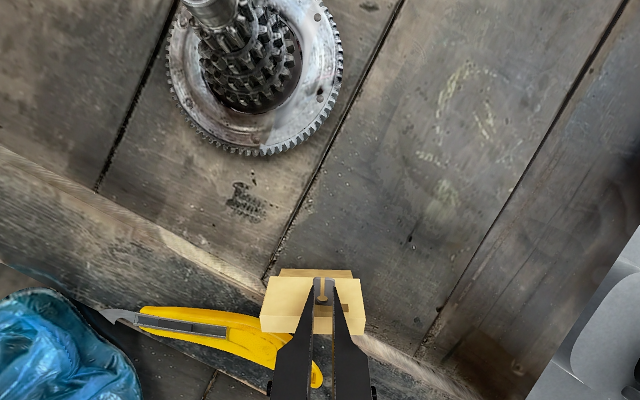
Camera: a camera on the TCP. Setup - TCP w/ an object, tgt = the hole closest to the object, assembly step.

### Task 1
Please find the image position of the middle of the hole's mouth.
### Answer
[334, 307]
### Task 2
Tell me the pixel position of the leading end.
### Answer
[323, 304]
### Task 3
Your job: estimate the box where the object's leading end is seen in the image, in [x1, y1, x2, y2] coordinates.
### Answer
[313, 302, 333, 306]
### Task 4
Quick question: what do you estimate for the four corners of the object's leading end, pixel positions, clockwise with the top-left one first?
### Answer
[313, 302], [333, 304], [333, 306], [313, 305]
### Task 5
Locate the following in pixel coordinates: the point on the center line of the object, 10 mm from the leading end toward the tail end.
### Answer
[323, 291]
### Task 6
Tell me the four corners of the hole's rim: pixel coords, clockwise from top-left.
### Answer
[320, 302], [348, 303], [348, 312], [319, 311]
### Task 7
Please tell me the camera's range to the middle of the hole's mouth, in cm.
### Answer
14.4 cm
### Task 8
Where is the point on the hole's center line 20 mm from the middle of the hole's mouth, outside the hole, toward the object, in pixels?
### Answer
[336, 279]
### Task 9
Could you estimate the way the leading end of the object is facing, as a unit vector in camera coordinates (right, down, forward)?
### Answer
[0.00, 0.88, 0.48]
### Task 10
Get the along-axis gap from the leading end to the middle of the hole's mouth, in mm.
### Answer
1.2
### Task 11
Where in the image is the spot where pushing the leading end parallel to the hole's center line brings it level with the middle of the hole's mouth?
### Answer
[323, 306]
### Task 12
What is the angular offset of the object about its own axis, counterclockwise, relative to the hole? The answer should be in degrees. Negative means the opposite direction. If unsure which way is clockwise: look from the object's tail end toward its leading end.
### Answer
-4
